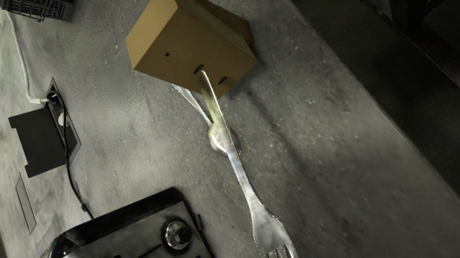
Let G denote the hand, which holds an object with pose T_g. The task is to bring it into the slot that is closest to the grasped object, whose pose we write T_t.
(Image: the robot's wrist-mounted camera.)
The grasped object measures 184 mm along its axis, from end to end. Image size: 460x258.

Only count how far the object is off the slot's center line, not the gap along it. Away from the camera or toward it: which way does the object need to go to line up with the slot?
away

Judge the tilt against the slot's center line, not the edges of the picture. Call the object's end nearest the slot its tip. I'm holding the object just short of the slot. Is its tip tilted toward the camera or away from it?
Away from the camera.

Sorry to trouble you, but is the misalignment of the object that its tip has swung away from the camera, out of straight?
Yes

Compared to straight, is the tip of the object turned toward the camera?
No
